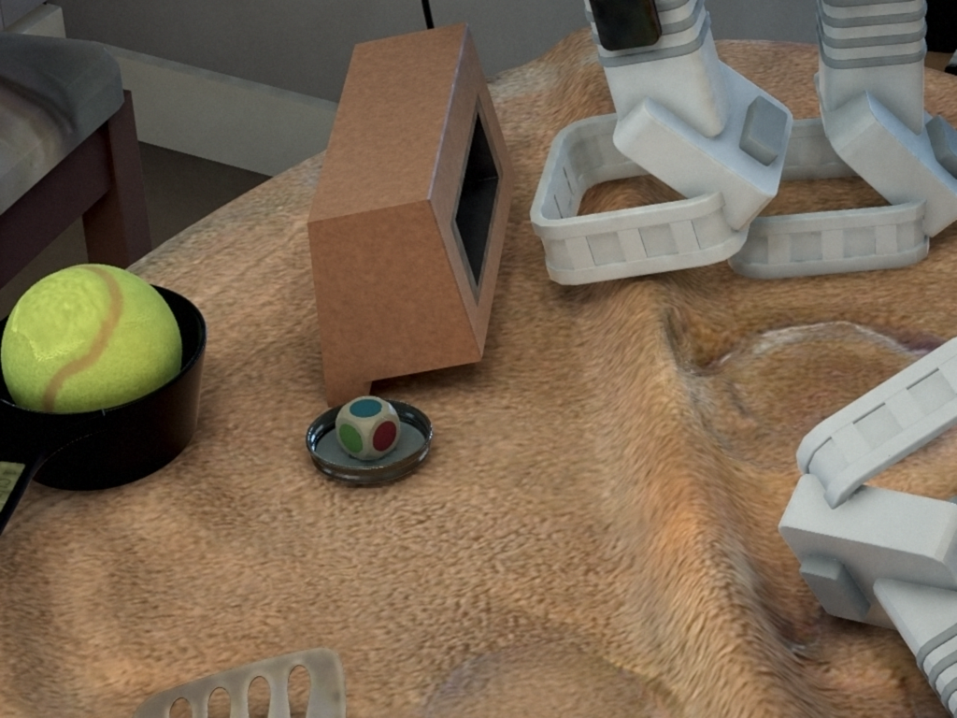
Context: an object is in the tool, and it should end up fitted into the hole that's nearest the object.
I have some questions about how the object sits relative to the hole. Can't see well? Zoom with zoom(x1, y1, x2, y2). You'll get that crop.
zoom(350, 0, 900, 550)
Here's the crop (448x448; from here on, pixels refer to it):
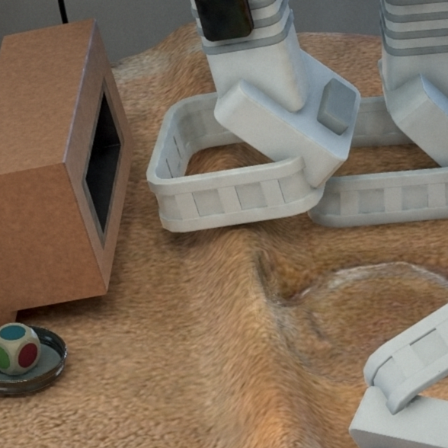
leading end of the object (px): [163, 166]
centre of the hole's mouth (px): [103, 161]
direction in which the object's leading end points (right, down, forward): [-0.94, 0.14, 0.31]
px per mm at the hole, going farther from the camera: 0.5
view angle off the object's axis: 73°
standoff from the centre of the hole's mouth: 18.5 mm
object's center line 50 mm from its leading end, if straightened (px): [269, 146]
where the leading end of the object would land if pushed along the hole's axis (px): [124, 174]
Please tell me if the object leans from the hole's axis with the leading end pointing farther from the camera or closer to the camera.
farther
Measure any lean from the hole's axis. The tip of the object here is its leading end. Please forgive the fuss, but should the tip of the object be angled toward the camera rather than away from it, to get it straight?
Yes
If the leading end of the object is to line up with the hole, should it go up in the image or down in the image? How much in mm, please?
up, 7.5 mm
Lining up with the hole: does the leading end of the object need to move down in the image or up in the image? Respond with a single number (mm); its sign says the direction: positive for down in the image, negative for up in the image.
-7.5
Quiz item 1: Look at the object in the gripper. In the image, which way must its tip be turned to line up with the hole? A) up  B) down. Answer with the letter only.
B
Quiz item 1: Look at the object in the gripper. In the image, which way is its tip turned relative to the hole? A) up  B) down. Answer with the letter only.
A
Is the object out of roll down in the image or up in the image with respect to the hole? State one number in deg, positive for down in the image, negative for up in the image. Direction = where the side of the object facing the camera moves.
1
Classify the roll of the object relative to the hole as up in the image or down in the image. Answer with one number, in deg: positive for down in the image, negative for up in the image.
1
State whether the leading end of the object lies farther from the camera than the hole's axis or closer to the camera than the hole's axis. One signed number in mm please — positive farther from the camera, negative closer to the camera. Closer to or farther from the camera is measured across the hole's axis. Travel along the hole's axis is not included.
37.3
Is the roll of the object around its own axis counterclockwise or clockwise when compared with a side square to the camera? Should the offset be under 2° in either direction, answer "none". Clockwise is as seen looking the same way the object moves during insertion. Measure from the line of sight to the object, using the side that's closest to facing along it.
counterclockwise
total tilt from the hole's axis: 5°
